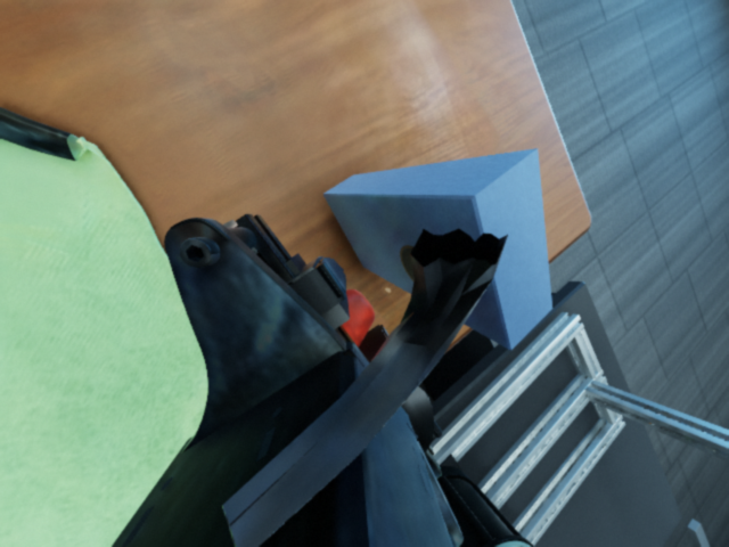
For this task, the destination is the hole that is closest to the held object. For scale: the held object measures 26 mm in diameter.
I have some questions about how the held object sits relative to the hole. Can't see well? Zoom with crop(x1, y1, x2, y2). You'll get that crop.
crop(320, 200, 470, 350)
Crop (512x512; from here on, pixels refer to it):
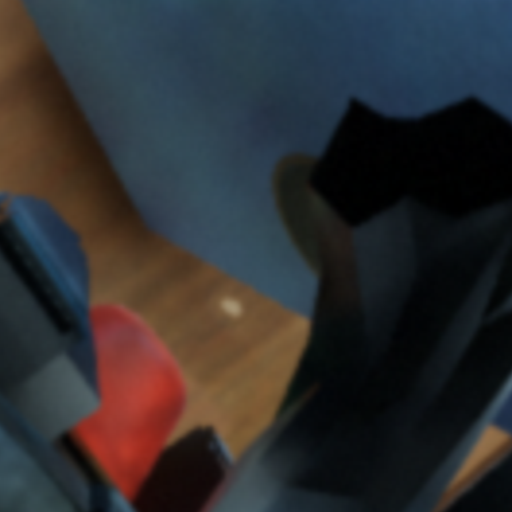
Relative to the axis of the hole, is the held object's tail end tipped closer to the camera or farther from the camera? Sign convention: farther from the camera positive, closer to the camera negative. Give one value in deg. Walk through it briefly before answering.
If it were straight, the held object would be seen about 80° from end-on
It's seen about 80° from end-on
Its tail end leans 80 - 80 = 0°
Answer: 0
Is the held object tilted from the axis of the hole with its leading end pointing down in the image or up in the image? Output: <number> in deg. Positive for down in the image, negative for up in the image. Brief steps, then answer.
Leading end at (158, 343)
10 mm back along its center line: (97, 392)
If it were straight, that would be at (97, 391)
The difference has a component of 1.2 px down in the image
At about 7.91 px/mm, that's 1.2 / 7.91 = 0.2 mm
Its tail end leans asin(0.2 / 10) = 1° that way, so its leading end points up in the image
Answer: -1
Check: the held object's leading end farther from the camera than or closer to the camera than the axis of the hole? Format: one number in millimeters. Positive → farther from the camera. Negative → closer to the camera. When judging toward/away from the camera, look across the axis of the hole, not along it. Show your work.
Leading end at (158, 343), hole at (352, 254)
Gap along the axis ≈ 26.2 mm
Pushed straight in, it lands at (306, 226)
Its miss has a component of 18.6 px farther from the camera
Scale that way ≈ 2.98 px/mm
Offset = 18.6 / 2.98 = 6.2 mm
Answer: 6.2
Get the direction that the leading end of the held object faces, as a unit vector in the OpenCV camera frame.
[0.77, -0.59, 0.24]
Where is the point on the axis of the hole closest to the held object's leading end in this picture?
(197, 380)
